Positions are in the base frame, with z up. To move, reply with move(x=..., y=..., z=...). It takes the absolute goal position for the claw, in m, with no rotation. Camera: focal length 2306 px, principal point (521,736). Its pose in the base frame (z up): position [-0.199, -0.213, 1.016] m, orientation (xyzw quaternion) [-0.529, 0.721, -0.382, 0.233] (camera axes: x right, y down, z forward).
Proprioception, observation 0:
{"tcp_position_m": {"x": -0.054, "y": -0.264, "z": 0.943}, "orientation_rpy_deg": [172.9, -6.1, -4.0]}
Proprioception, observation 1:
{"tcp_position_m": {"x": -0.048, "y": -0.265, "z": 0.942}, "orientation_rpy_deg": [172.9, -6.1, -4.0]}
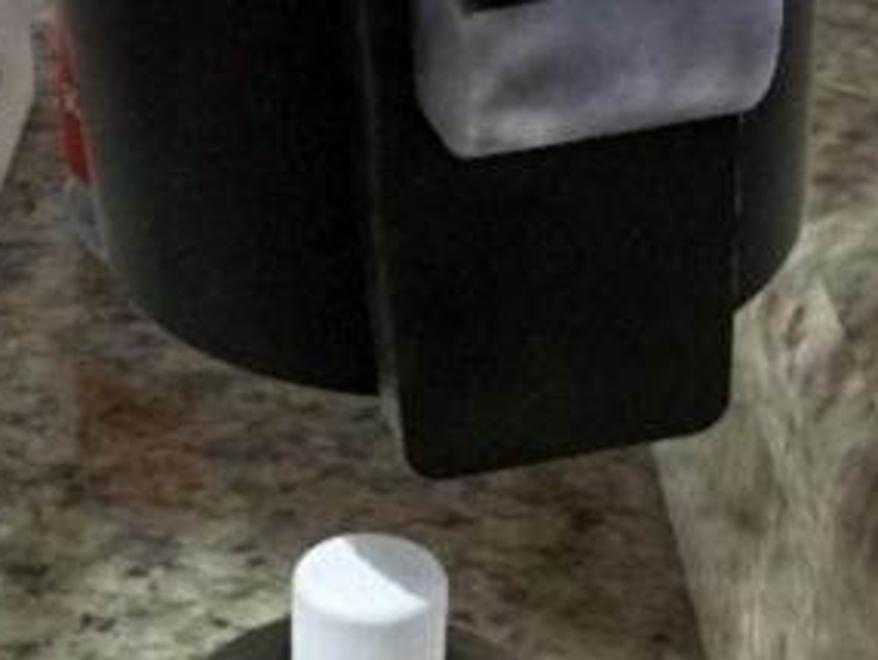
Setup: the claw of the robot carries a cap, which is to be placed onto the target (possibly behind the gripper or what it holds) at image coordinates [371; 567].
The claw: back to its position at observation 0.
move(x=-0.054, y=-0.264, z=0.943)
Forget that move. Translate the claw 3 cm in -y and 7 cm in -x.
move(x=-0.118, y=-0.295, z=0.942)
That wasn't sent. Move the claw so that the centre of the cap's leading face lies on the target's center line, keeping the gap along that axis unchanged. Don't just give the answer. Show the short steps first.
Now at {"x": -0.048, "y": -0.265, "z": 0.942}
Move by {"x": -0.007, "y": 0.007, "z": 0.000}
x: -0.048 - 0.007 = -0.055
y: -0.265 + 0.007 = -0.258
z: 0.942 + 0.000 = 0.942
Final answer: move(x=-0.055, y=-0.258, z=0.942)
